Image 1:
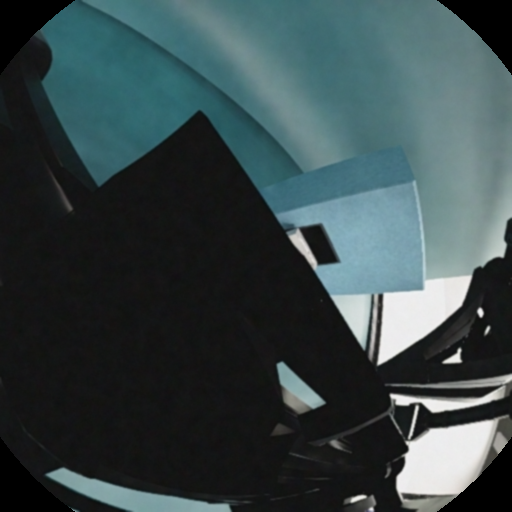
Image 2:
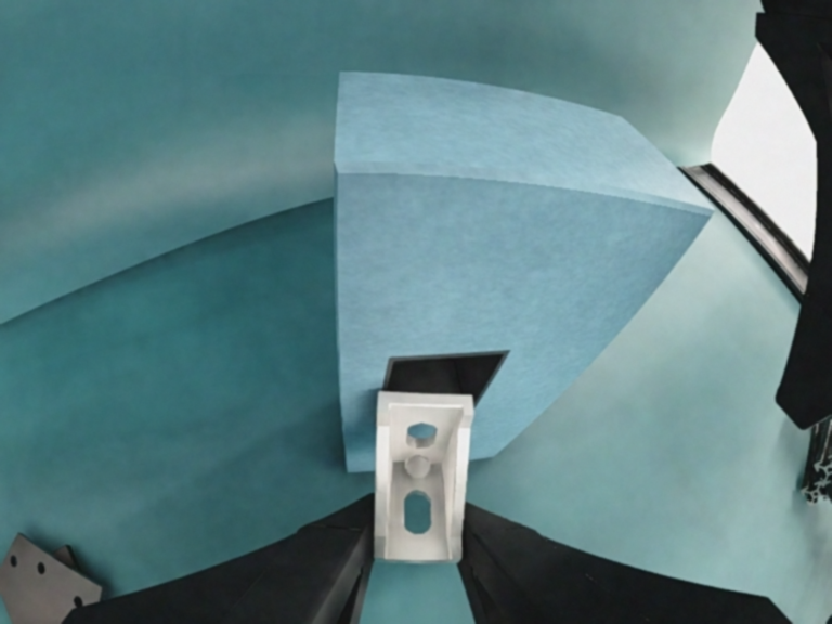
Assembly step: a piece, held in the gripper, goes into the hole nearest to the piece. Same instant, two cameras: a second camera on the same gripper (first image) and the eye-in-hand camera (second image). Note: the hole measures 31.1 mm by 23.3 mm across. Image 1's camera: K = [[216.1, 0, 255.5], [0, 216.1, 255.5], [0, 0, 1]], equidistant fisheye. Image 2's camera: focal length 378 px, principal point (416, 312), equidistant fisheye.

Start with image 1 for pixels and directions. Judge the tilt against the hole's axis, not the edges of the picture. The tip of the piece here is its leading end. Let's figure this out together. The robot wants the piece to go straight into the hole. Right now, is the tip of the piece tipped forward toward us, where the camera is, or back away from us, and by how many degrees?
Back away from us, 14.9 degrees.
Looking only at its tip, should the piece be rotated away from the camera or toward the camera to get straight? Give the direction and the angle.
Toward the camera, 14.9°
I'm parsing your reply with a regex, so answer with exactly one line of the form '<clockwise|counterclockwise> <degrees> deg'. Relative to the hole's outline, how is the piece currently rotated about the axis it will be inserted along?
counterclockwise 3.7 deg
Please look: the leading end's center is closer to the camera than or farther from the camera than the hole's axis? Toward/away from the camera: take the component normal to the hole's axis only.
farther
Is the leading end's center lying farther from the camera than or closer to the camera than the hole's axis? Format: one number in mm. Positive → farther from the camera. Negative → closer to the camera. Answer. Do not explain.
1
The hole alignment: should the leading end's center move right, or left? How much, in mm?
right, 6 mm
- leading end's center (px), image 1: (280, 255)
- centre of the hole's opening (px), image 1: (298, 249)
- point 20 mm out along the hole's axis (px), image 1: (284, 284)
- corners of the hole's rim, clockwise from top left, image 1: (259, 236), (319, 224), (338, 262), (282, 268)
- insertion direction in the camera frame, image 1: [0.39, -0.73, 0.56]
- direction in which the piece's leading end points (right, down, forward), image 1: [0.33, -0.57, 0.75]
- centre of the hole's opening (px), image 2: (435, 393)
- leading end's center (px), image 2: (420, 429)
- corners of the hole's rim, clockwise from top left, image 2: (390, 360), (507, 353), (467, 414), (379, 422)
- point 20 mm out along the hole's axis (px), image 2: (452, 480)
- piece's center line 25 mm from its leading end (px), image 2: (421, 536)
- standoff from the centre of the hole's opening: 6 mm
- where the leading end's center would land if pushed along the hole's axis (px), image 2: (416, 404)
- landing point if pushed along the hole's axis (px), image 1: (285, 245)
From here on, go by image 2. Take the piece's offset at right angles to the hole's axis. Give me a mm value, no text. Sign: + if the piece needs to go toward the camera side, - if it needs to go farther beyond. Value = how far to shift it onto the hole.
4
